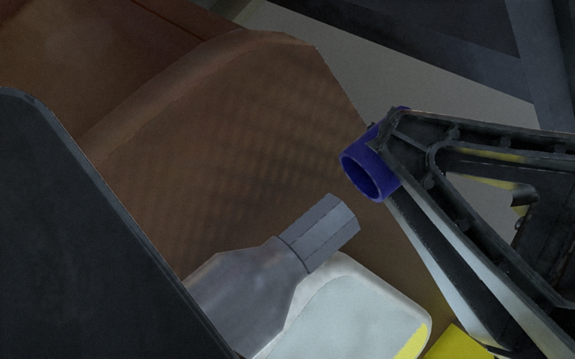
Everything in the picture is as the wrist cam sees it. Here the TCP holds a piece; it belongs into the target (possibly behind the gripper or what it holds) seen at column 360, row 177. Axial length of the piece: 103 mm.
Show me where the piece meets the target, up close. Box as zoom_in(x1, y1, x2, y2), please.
zoom_in(190, 99, 450, 359)
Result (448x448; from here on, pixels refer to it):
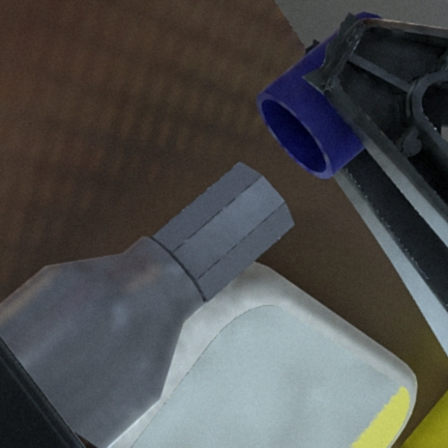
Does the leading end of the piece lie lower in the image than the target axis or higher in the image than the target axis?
Lower
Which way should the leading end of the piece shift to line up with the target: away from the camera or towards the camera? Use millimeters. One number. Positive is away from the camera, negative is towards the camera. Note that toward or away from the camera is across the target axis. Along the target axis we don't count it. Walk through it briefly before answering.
Leading end at [262, 196], target at [293, 135]
Gap along the axis ≈ 11.2 mm
Pushed straight in, it lands at [315, 152]
Its miss has a component of 6.3 px towards the camera
Scale that way ≈ 1.89 px/mm
Offset = 6.3 / 1.89 = 3.3 mm
So: 3.3
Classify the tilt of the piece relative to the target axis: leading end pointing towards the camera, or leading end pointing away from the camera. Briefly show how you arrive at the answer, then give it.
If it were straight, the piece would be seen about 76° from end-on
It's seen about 72° from end-on
Its tail end leans 76 - 72 = 4° towards the camera, so its leading end points away from the camera
So: Away
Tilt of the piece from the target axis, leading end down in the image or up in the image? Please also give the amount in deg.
1° up
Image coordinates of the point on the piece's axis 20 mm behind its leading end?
[168, 278]
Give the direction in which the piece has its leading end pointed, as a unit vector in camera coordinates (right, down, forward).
[0.74, -0.61, 0.28]
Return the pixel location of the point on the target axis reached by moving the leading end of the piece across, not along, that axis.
[241, 178]
